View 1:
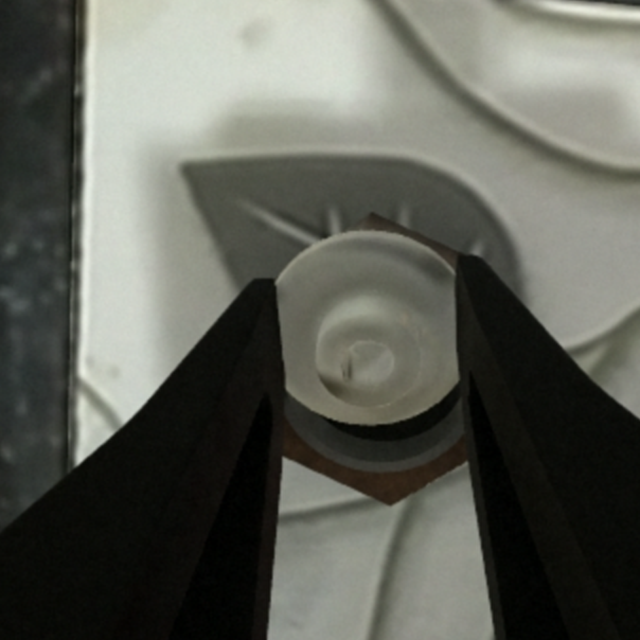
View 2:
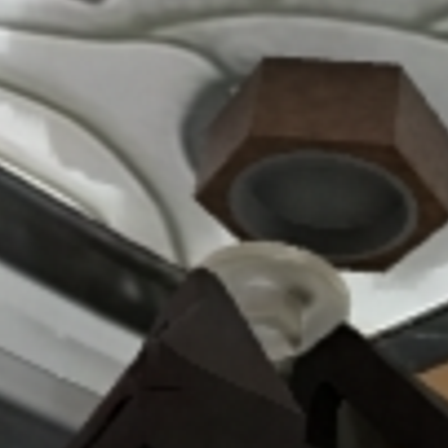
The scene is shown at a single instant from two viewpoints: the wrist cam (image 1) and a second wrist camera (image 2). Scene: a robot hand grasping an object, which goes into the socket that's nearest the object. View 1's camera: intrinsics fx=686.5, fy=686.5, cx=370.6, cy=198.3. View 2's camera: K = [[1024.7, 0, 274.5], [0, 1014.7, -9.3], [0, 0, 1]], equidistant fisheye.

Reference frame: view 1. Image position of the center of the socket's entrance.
[375, 377]
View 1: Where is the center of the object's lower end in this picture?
[368, 323]
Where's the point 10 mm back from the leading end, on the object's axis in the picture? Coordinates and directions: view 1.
[368, 360]
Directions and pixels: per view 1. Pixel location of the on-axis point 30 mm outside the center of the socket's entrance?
[352, 485]
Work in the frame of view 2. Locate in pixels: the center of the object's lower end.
[271, 292]
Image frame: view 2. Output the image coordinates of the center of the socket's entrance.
[322, 210]
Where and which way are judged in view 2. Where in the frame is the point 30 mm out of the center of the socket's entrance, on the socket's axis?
[304, 353]
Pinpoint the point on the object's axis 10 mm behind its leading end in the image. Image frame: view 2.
[263, 333]
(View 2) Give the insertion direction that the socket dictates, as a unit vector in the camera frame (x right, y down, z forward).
[0.13, -0.67, 0.73]
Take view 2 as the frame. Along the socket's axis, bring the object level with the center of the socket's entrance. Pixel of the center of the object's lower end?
[279, 241]
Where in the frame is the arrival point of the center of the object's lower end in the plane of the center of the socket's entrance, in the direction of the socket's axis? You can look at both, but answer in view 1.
[376, 296]
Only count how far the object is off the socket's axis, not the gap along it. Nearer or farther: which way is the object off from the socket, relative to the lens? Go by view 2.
Farther
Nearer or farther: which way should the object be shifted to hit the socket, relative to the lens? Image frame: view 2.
Nearer
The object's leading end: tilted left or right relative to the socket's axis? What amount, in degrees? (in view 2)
Right, 1°
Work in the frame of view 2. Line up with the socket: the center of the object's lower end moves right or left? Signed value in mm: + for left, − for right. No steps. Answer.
-7
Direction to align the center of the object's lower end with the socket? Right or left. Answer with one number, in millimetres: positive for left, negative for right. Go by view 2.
-7
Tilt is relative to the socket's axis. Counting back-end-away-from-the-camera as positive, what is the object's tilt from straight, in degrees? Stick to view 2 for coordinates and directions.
-9 degrees
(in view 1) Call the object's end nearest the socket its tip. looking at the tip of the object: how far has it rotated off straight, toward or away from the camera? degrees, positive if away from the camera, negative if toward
-6°
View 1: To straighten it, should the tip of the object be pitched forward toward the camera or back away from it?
The tip should be pitched back away from the camera.
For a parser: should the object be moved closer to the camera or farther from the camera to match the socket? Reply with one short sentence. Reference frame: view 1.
It should be moved farther from the camera.
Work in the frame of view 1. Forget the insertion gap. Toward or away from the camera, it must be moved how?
Away from the camera
